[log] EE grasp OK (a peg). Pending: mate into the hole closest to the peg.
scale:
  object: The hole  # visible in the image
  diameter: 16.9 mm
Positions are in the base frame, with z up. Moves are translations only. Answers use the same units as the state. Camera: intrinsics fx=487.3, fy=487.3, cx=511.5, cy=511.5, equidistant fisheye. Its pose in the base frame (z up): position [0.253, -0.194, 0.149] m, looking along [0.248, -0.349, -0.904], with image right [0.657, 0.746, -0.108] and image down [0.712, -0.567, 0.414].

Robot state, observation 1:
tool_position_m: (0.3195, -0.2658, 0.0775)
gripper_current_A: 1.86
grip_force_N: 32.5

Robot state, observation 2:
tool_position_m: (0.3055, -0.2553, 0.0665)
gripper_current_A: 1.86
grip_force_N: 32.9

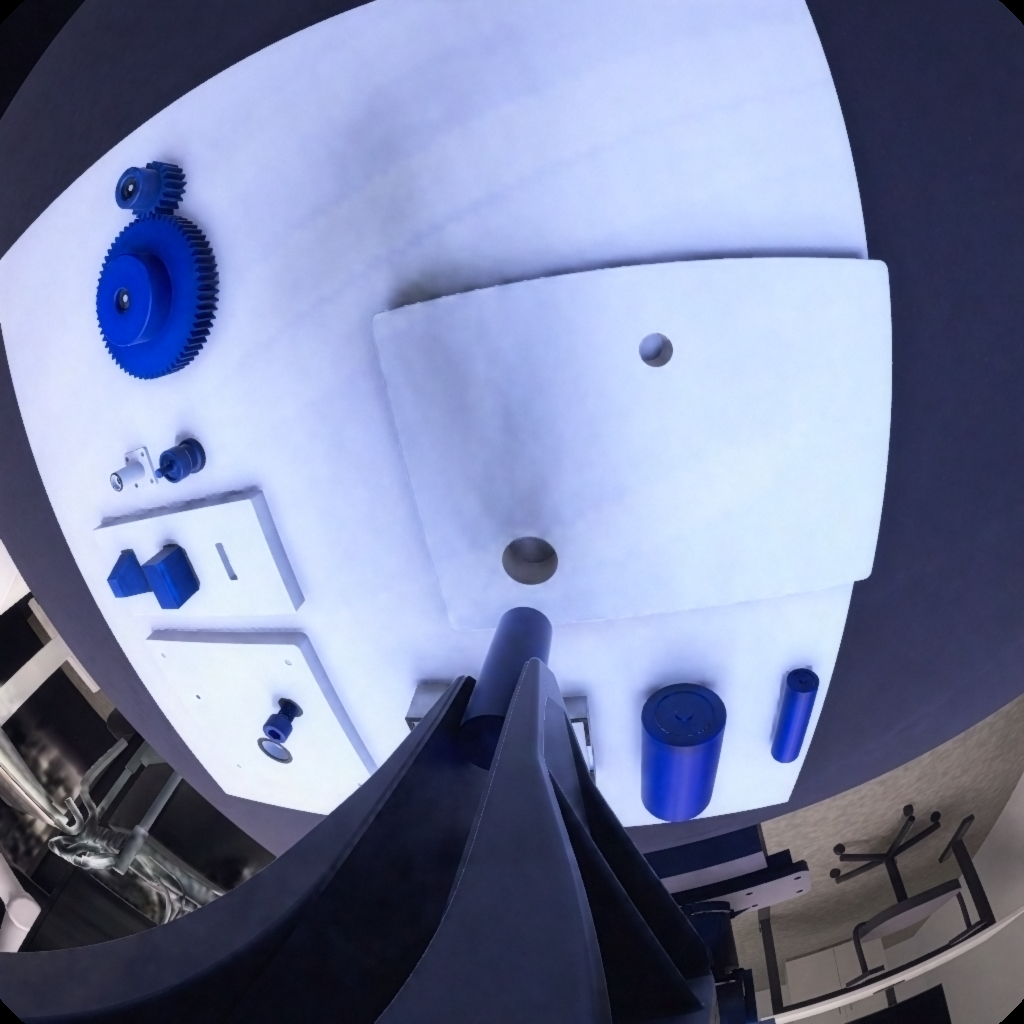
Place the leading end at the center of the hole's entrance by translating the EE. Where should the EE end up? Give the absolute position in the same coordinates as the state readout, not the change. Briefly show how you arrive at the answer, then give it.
Now at (0.3055, -0.2553, 0.0665)
Move by (-0.0090, 0.0075, -0.0196)
x: 0.3055 - 0.0090 = 0.2965
y: -0.2553 + 0.0075 = -0.2478
z: 0.0665 - 0.0196 = 0.0469
Answer: (0.2965, -0.2478, 0.0469)
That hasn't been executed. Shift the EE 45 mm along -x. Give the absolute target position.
(0.2605, -0.2553, 0.0665)
